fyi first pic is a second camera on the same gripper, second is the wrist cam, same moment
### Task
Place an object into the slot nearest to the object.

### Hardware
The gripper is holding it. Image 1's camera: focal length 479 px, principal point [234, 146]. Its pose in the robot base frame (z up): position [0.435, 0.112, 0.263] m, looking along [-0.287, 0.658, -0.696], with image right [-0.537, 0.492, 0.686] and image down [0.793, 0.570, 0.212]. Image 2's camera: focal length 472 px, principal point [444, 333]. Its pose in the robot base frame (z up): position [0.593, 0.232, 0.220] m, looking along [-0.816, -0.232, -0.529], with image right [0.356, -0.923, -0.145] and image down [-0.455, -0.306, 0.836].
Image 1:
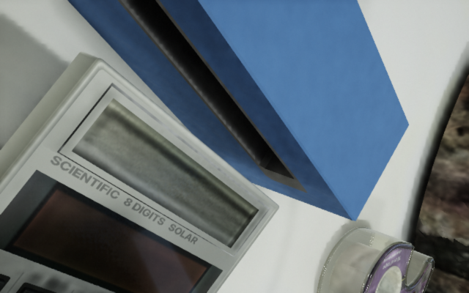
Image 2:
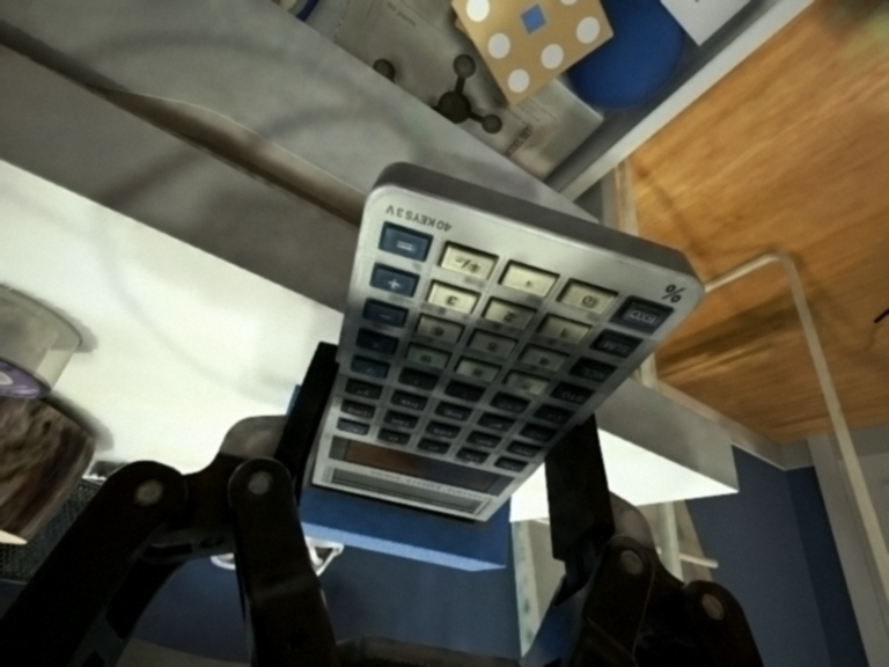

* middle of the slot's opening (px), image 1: [216, 97]
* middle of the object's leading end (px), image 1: [197, 139]
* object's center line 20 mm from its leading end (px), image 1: [147, 205]
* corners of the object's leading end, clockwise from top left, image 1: [79, 44], [100, 57], [280, 206], [257, 190]
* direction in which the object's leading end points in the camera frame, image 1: [0.60, -0.79, 0.08]
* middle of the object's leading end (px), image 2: [403, 489]
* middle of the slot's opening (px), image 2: [398, 489]
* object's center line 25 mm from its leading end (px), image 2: [418, 462]
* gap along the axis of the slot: 12.2 mm
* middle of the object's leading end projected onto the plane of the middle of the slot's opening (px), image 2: [395, 495]
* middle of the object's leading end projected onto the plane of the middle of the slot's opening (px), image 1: [224, 101]

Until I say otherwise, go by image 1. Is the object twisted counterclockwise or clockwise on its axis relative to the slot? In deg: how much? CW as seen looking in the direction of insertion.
1 degree clockwise

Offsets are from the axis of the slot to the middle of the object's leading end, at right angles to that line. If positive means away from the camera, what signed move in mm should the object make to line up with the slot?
+1.3 mm

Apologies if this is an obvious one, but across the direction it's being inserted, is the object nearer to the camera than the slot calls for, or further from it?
nearer

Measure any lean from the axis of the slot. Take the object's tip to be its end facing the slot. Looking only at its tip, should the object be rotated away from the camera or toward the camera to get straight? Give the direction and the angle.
Away from the camera, 12°

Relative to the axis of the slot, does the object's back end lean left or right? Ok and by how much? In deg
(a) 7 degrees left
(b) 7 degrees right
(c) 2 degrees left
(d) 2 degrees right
c

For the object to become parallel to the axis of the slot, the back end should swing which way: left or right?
right

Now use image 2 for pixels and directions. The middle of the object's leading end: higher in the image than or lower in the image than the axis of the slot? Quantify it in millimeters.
2.3 mm lower
